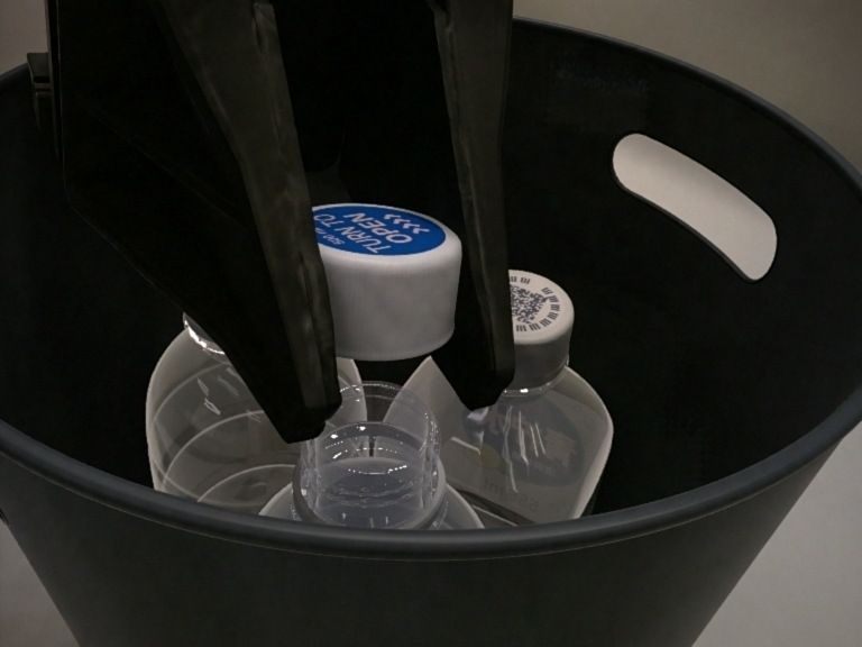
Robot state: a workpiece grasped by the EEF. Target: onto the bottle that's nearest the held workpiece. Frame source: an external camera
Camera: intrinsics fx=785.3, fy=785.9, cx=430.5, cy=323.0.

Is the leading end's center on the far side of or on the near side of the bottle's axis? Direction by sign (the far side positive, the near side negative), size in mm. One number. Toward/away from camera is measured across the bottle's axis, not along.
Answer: 1.9
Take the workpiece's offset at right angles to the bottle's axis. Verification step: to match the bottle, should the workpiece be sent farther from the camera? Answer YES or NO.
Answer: NO
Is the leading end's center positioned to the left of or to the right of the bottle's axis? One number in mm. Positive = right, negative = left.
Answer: -1.5
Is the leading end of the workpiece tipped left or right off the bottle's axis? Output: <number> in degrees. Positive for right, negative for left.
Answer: -3
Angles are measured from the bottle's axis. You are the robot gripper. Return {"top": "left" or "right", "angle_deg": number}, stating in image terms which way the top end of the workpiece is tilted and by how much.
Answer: {"top": "right", "angle_deg": 3}
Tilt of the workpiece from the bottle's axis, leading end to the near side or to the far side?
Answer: Near side
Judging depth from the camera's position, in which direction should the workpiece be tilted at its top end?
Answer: Toward the camera's position
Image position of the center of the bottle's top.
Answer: [371, 423]
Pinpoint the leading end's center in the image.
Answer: [365, 318]
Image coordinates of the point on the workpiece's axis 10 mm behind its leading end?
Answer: [369, 265]
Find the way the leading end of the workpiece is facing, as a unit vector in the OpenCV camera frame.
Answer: [-0.11, 0.90, 0.43]
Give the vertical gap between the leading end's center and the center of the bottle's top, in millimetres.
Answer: 24.3 mm
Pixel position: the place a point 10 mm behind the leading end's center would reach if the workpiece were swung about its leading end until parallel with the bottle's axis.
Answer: [366, 271]
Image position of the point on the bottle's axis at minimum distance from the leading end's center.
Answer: [373, 325]
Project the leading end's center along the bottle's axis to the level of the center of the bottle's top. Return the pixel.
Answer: [363, 416]
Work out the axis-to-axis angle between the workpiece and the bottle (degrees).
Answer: 14 deg
